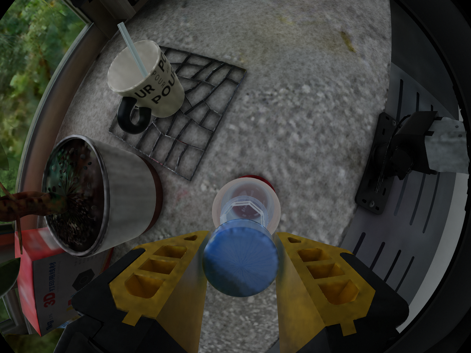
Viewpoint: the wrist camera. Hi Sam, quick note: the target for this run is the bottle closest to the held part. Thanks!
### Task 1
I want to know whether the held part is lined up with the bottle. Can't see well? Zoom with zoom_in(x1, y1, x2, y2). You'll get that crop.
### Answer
zoom_in(180, 170, 300, 290)
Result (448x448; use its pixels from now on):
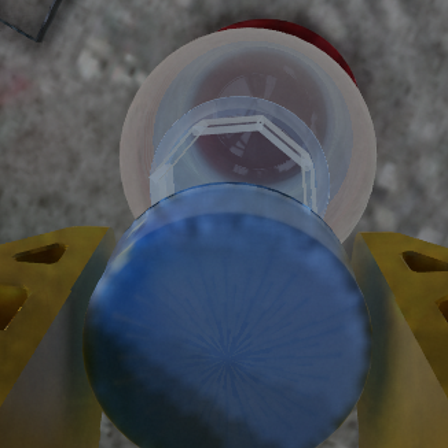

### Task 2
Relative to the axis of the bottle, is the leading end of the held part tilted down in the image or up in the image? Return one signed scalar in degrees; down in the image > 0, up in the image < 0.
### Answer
-1

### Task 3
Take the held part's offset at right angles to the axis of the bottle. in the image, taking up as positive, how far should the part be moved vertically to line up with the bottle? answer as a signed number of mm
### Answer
+9.5 mm

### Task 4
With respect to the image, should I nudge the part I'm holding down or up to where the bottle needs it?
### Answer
up

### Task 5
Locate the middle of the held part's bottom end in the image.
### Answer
(229, 302)

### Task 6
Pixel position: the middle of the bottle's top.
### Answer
(233, 206)

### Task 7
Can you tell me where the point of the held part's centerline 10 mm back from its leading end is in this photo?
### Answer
(228, 328)

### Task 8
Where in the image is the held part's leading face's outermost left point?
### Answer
(104, 298)

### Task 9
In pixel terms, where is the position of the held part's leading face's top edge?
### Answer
(229, 180)

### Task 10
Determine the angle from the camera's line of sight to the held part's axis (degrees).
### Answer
19

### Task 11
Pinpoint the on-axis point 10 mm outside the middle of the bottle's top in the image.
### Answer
(229, 219)

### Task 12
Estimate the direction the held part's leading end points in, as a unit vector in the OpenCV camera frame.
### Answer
[0.04, 0.06, 1.00]

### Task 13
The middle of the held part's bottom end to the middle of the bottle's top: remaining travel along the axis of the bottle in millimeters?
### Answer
Hard to tell when looking along the axis: about 8 to 20 mm. A side view would settle it.

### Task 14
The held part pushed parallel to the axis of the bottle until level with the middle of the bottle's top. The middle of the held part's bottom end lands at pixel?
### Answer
(236, 266)

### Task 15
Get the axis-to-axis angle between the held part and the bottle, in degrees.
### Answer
3

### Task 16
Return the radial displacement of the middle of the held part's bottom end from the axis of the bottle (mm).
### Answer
9.5
